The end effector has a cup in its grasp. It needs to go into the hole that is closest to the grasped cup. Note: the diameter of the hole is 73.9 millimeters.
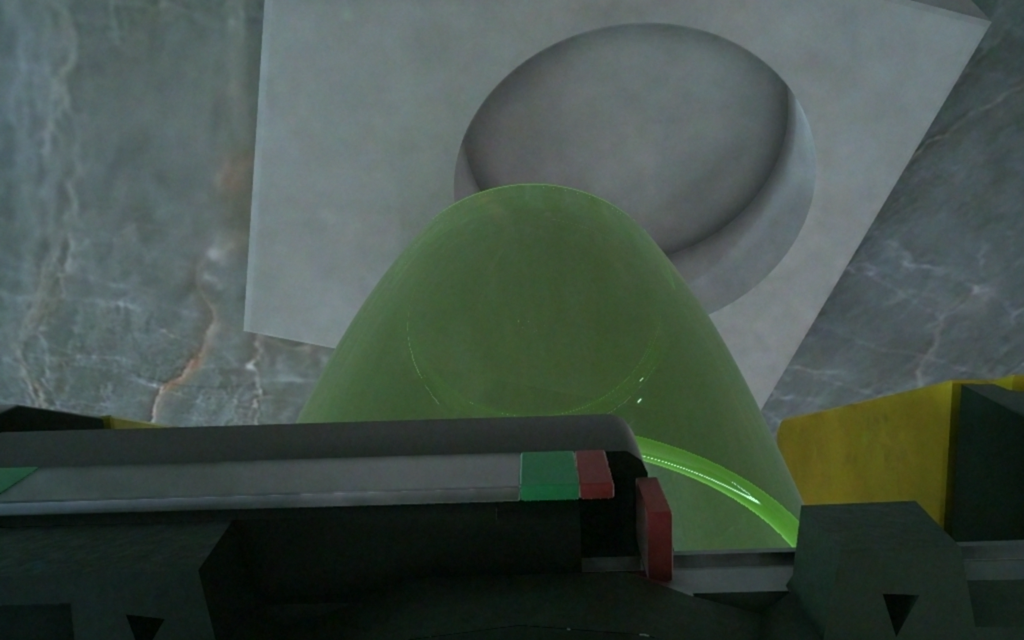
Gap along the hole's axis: 8 mm

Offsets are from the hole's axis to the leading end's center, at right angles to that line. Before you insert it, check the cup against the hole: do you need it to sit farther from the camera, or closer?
Closer
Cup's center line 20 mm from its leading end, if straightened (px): x=531, y=374
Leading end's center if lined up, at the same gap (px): x=635, y=219
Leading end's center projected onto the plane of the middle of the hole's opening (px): x=532, y=287
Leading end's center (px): x=532, y=311
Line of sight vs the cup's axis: 32 deg
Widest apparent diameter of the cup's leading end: 282 px
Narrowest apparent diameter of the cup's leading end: 239 px
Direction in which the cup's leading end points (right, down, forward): [0.02, -0.54, 0.84]

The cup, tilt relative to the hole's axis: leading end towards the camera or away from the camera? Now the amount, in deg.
7 deg away

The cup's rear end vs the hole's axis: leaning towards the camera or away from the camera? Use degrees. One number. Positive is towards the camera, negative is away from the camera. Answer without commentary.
7

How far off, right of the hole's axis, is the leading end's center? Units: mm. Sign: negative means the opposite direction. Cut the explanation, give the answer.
-22
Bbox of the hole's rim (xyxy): [454, 22, 815, 332]
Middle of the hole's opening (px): x=632, y=197
